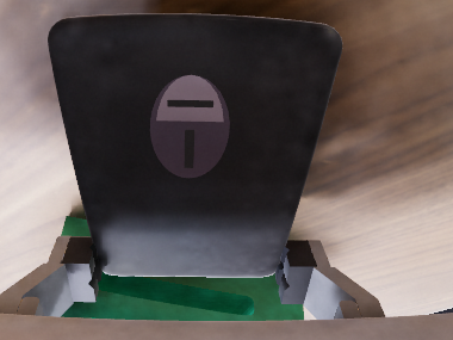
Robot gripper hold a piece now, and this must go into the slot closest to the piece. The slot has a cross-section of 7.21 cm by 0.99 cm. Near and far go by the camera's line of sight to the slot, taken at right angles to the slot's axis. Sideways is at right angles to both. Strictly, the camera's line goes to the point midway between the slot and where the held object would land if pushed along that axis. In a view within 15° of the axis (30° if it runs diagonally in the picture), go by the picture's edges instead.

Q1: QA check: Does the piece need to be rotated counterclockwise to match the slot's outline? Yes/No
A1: No
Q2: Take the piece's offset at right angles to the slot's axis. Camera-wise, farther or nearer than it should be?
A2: Nearer
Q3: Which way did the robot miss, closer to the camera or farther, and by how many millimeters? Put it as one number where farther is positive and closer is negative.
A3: -1.4 mm
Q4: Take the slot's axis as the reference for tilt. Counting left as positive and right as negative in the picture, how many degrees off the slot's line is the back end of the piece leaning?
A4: 15°
